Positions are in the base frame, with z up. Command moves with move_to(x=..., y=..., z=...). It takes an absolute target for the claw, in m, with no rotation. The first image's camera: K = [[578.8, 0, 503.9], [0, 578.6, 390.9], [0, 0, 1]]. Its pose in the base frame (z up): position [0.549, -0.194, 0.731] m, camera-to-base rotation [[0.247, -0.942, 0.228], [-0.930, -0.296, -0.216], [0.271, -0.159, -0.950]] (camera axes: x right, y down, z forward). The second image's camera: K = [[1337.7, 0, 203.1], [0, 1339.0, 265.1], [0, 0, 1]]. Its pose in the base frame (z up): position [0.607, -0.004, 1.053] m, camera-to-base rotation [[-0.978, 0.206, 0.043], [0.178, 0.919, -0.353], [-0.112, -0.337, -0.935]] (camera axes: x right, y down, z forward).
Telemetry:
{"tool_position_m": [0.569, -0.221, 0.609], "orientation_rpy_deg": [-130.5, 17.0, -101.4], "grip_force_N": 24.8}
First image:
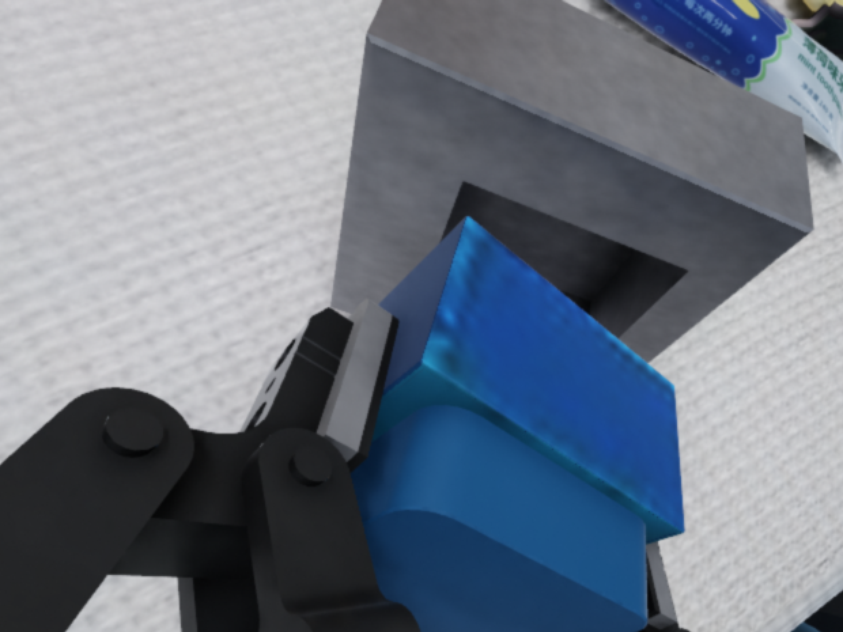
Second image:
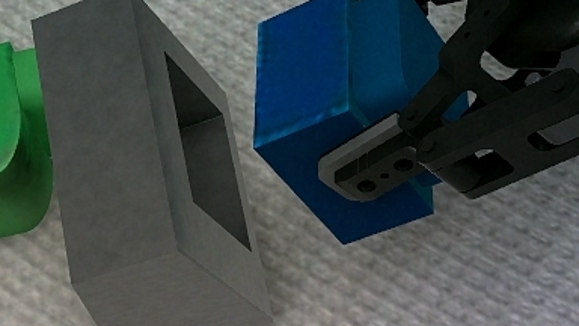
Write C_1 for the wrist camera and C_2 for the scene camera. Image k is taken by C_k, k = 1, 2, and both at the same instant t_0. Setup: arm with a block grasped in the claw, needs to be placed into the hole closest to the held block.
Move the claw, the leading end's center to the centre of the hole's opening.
move_to(x=0.605, y=-0.234, z=0.581)
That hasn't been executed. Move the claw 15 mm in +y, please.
move_to(x=0.569, y=-0.206, z=0.609)
